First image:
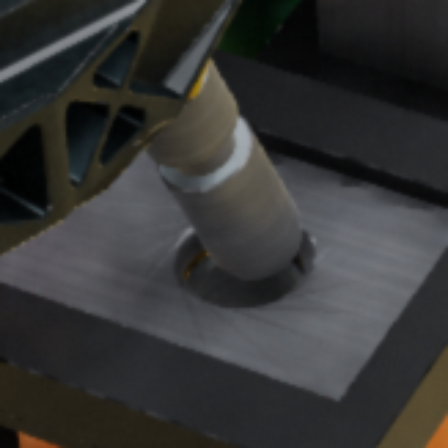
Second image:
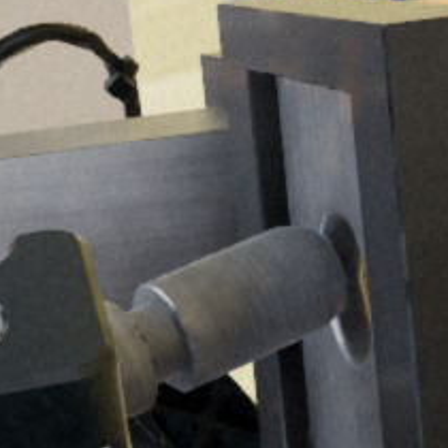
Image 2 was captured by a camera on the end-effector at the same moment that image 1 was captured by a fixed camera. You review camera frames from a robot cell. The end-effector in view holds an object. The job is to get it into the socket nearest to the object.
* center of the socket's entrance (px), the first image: (243, 258)
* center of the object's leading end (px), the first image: (262, 246)
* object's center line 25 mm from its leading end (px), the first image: (189, 125)
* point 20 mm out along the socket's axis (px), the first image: (234, 136)
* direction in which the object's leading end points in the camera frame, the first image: [0.33, 0.59, 0.73]
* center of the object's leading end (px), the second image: (319, 269)
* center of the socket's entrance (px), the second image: (343, 288)
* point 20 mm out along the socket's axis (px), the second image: (163, 314)
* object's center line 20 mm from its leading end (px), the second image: (164, 337)
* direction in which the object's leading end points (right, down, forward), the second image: [0.86, -0.33, 0.39]
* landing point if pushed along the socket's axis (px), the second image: (339, 266)
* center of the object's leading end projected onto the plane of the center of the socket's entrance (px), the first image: (263, 259)
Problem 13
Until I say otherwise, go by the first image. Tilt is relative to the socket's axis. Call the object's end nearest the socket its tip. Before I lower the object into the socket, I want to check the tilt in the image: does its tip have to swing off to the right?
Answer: No
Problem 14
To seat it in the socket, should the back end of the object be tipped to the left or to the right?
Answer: right
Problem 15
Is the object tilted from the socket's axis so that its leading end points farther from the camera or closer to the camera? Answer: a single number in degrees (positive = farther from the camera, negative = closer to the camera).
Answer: 9
